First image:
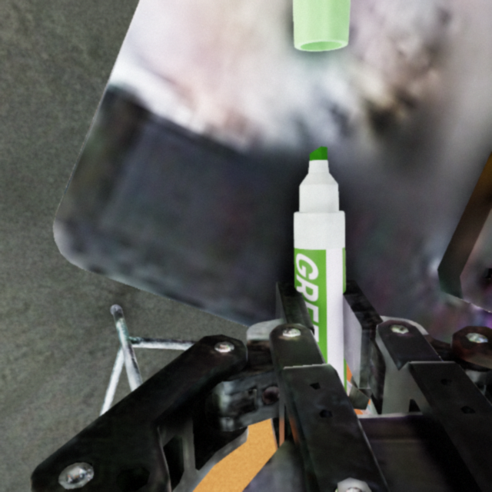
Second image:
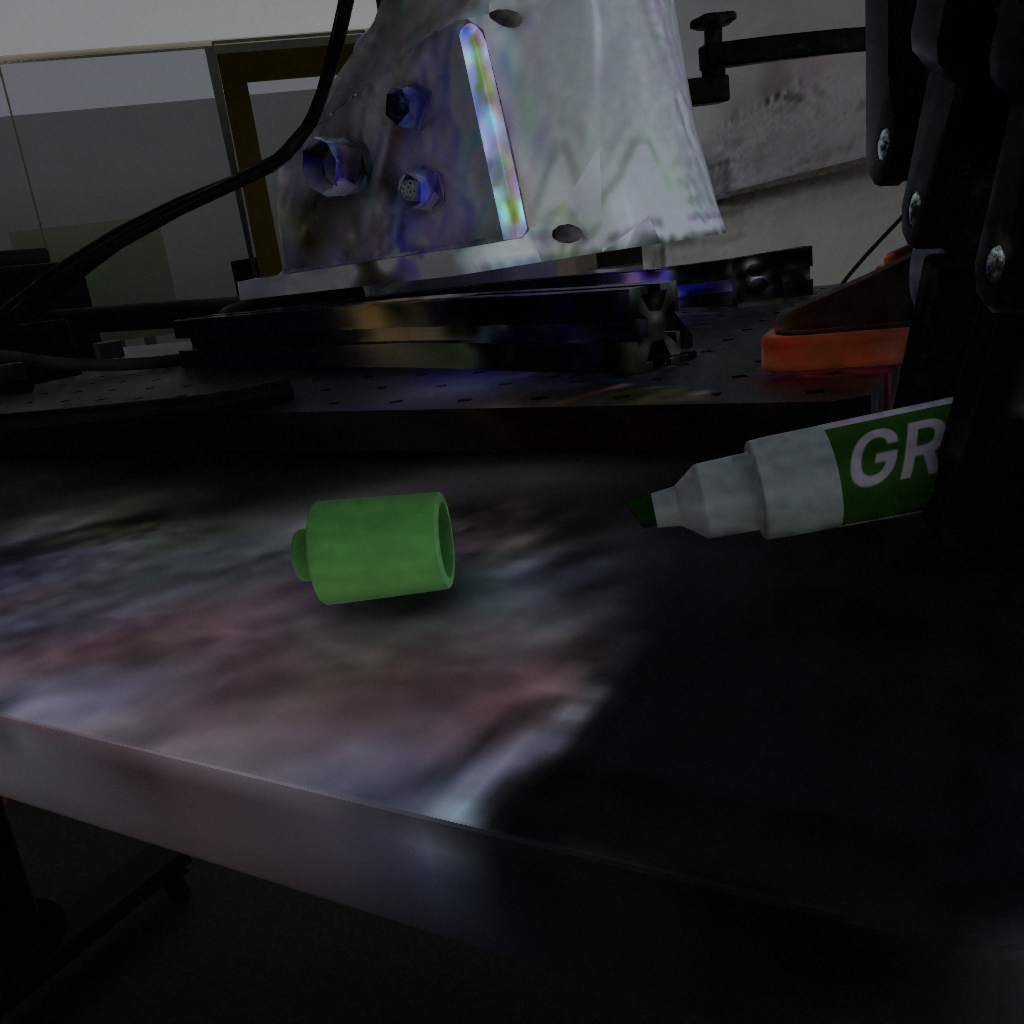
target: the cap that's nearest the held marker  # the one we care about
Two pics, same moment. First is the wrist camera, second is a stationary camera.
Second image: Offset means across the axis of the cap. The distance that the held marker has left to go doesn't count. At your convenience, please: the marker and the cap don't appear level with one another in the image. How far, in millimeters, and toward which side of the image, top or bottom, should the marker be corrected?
Toward the bottom, 1 mm

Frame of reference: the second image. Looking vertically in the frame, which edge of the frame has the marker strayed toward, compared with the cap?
The top edge

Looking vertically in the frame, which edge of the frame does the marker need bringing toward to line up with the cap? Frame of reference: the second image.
The bottom edge

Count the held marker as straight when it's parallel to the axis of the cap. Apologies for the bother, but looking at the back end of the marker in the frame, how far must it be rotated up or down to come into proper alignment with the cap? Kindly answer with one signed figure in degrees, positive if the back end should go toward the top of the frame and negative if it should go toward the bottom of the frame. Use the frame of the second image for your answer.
-5°

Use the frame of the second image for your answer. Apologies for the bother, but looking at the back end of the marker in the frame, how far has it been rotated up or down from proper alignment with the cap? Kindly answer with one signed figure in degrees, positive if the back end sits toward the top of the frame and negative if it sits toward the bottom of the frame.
+5°

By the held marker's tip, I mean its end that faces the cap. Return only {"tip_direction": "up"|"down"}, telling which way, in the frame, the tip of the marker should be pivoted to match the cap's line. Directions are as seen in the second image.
{"tip_direction": "up"}

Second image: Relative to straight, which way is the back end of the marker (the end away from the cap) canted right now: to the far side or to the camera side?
Camera side

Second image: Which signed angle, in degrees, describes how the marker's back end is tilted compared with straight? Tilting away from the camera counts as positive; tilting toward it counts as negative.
-3°

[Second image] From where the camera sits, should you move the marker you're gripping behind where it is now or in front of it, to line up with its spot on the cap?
Behind
